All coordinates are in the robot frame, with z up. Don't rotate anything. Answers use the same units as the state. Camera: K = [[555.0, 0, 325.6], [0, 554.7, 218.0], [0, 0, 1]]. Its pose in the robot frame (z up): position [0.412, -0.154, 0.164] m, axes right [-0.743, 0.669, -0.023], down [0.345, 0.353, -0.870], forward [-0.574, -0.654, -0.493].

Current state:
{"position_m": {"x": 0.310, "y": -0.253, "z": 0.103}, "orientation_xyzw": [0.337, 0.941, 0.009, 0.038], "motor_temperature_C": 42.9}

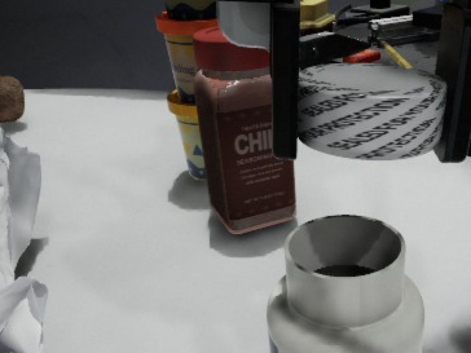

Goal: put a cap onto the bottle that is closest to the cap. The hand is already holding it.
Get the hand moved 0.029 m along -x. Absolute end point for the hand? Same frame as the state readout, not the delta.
{"x": 0.281, "y": -0.253, "z": 0.103}

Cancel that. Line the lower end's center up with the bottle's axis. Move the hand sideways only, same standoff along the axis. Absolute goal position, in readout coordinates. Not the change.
{"x": 0.324, "y": -0.247, "z": 0.103}
